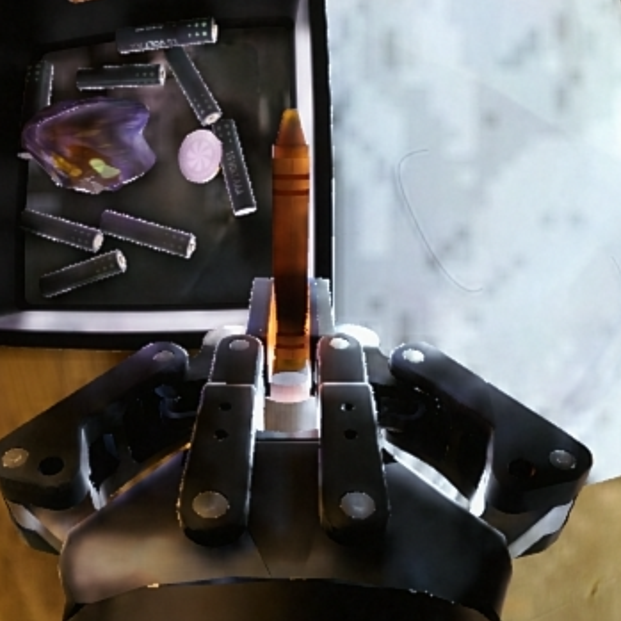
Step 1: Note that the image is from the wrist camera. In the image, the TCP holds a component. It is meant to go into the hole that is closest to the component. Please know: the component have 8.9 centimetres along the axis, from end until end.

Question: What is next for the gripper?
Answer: Swing the component's tail end 6 degrees toward the camera, pivoting on its leading end. Shift the component 3.2 mm toward the camera. Then slide it straight in.
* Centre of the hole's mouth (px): (289, 378)
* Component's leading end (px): (290, 367)
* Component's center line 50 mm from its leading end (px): (290, 232)
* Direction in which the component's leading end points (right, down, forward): [0.00, 0.93, 0.37]
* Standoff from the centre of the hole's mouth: 2.5 mm
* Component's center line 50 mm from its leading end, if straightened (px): (287, 238)
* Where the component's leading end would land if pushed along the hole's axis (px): (290, 373)
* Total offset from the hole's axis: 3.2 mm
